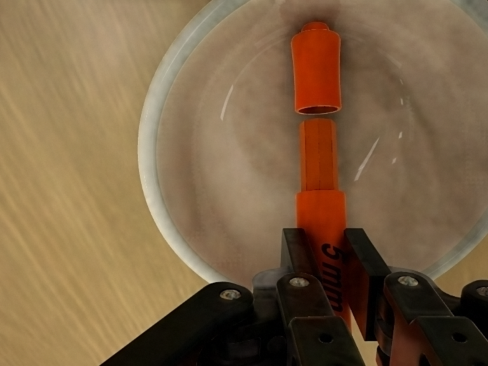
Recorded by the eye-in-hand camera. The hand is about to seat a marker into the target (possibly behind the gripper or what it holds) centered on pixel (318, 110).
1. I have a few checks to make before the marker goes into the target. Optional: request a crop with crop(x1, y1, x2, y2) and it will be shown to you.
crop(230, 60, 400, 230)
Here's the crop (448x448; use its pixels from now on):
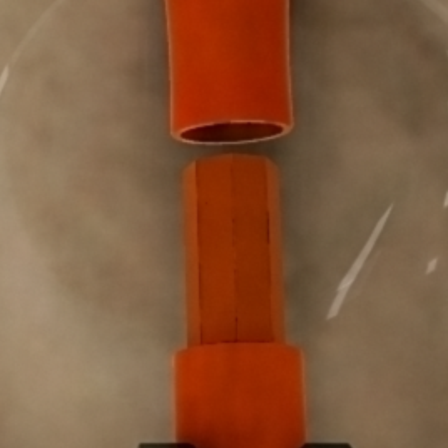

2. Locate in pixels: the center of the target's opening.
[231, 132]

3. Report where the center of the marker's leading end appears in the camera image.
[230, 169]

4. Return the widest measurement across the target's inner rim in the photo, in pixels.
103

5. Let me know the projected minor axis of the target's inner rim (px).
19

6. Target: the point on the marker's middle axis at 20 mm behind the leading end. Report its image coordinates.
[235, 305]

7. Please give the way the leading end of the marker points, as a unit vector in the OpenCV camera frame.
[0.00, -0.98, 0.22]

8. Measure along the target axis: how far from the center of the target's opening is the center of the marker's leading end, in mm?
5.7 mm

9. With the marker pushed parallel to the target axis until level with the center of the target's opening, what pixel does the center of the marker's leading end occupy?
[228, 129]

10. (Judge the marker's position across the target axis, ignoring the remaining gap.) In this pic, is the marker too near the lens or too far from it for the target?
Too near

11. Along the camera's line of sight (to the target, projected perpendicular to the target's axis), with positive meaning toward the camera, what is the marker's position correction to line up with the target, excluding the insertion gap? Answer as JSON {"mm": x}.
{"mm": -2.3}

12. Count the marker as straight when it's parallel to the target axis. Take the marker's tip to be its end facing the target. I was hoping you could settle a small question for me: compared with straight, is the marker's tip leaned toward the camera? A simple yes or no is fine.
No

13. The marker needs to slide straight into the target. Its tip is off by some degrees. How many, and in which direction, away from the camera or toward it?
10 degrees, away from the camera.

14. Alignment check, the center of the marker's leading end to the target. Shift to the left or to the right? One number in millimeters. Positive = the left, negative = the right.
-0.4

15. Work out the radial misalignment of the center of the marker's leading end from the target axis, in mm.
2.3
